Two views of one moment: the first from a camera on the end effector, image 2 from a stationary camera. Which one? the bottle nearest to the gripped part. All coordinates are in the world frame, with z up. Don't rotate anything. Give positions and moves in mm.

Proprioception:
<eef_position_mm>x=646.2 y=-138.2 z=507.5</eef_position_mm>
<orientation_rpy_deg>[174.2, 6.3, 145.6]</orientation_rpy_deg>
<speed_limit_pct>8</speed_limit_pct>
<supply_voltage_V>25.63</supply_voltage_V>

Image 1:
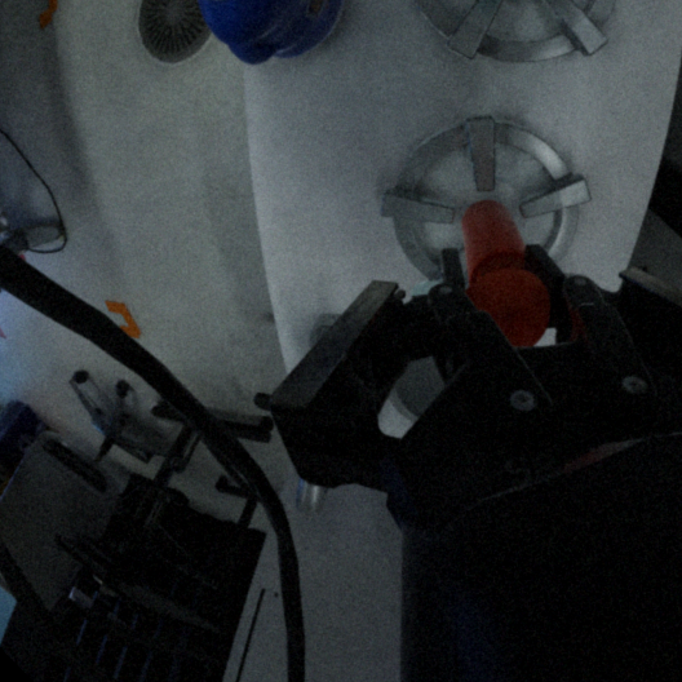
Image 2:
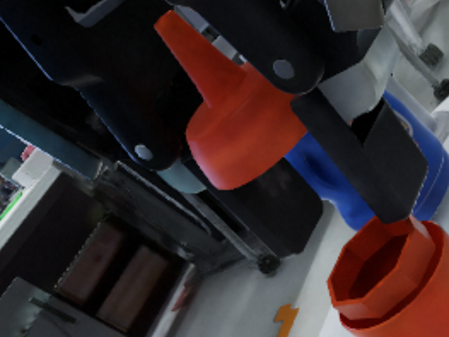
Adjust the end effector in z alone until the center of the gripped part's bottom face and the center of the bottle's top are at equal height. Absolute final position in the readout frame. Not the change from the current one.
x=646.2 y=-138.2 z=474.2
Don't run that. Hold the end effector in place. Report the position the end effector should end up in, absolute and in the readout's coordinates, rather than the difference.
x=646.2 y=-138.2 z=507.5
